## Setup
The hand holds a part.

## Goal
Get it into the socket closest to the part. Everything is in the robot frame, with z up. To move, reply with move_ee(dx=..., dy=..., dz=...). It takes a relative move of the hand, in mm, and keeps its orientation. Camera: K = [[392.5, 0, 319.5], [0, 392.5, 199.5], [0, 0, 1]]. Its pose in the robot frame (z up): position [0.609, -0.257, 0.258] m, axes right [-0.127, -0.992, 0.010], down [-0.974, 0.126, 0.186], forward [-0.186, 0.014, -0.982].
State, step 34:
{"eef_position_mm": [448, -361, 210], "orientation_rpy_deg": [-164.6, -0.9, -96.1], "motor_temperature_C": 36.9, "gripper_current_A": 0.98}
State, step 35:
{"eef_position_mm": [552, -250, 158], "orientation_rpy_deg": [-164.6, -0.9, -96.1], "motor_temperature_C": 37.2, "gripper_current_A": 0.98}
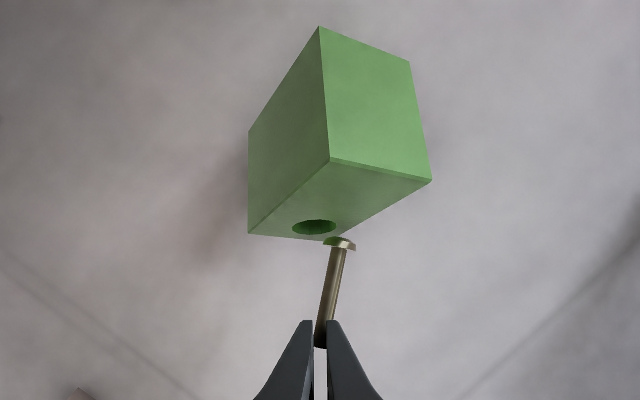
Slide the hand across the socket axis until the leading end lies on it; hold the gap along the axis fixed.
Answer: move_ee(dx=2, dy=8, dz=2)
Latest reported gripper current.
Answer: 0.98 A
